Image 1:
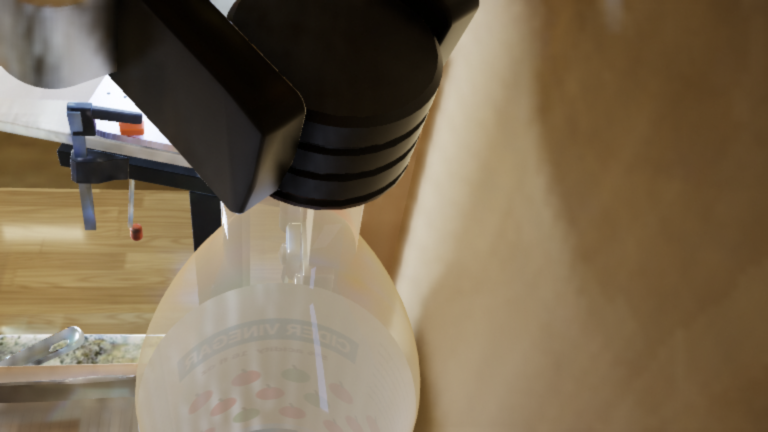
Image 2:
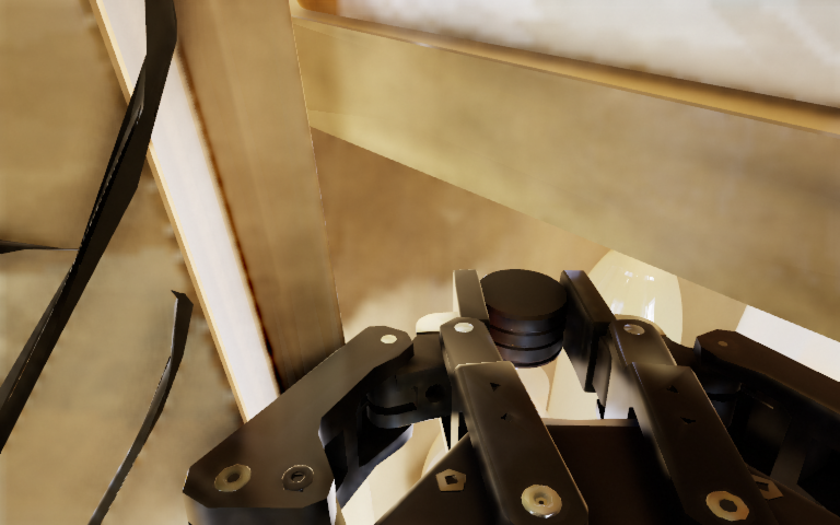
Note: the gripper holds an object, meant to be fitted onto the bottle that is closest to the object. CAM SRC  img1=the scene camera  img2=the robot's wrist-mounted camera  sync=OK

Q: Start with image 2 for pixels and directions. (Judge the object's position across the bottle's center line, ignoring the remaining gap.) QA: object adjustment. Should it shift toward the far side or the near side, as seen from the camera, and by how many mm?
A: Near side, 5.0 mm
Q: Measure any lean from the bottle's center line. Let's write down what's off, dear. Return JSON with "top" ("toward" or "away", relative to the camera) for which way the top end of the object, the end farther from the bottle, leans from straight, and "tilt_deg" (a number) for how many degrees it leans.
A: {"top": "away", "tilt_deg": 8.0}
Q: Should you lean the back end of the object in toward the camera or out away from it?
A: toward
